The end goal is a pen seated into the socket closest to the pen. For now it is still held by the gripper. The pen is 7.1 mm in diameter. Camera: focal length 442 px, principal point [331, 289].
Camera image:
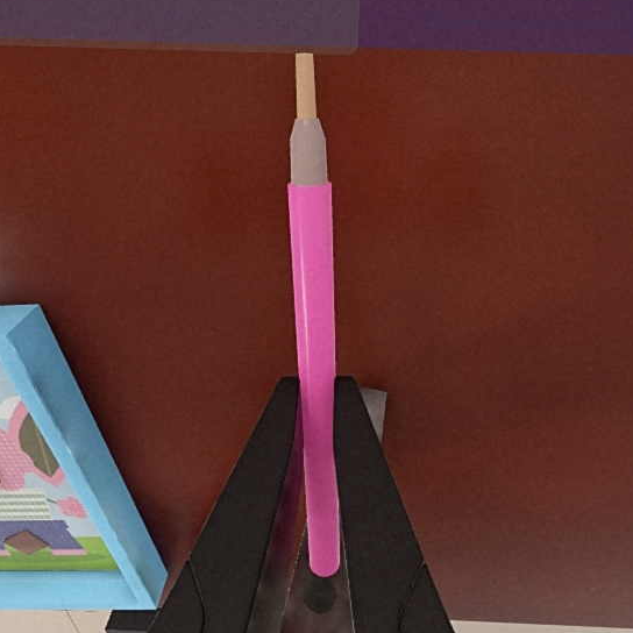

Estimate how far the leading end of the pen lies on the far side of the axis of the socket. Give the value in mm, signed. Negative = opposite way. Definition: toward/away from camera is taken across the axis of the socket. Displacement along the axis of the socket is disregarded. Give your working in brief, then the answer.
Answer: Leading end at [324, 562], socket at [319, 594]
Gap along the axis ≈ 9.5 mm
Pushed straight in, it lands at [319, 582]
Its miss has a component of 11.3 px further from the camera
Scale that way ≈ 4.35 px/mm
Offset = 11.3 / 4.35 = 2.6 mm
Answer: 2.6
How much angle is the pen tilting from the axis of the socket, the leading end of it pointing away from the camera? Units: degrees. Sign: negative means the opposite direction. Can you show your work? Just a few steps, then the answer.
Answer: Leading end at [324, 562]
50 mm back along its center line: [317, 384]
If it were straight, that would be at [361, 416]
The difference has a component of 24.1 px further from the camera
At about 3.81 px/mm, that's 24.1 / 3.81 = 6.3 mm
Its rear end leans asin(6.3 / 50) = 7° that way, so its leading end points nearer to the camera
Answer: -7
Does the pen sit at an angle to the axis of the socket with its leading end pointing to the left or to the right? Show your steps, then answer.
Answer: Leading end at [324, 562]
50 mm back along its center line: [317, 384]
If it were straight, that would be at [361, 416]
The difference has a component of 51.8 px to the left
At about 5.29 px/mm, that's 51.8 / 5.29 = 9.8 mm
Its rear end leans asin(9.8 / 50) = 11° that way, so its leading end points to the right
Answer: Right
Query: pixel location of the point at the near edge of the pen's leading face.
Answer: [320, 576]
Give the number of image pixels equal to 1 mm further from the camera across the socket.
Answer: 4.4
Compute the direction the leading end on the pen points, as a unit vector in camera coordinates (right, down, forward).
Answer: [0.02, 0.93, 0.37]
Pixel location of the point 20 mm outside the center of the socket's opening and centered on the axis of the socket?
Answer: [330, 549]
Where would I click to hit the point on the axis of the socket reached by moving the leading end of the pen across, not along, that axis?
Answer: [324, 574]
